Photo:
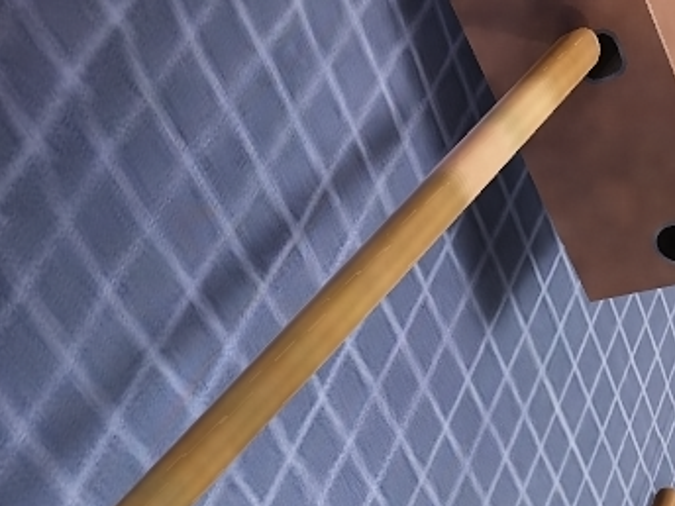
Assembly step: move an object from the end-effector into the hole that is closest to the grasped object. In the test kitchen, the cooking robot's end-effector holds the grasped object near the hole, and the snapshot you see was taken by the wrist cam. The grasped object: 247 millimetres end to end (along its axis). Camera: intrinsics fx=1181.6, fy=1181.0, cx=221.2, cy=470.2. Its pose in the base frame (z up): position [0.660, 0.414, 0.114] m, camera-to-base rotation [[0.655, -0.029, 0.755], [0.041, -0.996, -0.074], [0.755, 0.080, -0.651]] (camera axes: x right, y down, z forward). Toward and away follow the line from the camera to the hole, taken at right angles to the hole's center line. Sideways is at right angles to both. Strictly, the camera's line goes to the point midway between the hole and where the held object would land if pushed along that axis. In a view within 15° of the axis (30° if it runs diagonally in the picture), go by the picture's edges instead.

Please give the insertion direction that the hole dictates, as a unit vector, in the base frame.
[0.80, 0.60, 0.00]
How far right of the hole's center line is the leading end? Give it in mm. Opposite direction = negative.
-3
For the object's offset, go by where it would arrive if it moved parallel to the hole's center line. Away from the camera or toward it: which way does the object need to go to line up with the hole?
away
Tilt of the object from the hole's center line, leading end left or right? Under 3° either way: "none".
none
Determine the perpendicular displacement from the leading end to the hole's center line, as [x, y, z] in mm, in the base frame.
[2.8, -3.6, -0.2]
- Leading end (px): [584, 43]
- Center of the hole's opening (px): [598, 56]
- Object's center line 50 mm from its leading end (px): [458, 178]
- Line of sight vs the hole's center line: 31°
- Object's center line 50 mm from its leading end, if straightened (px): [462, 180]
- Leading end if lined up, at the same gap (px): [588, 67]
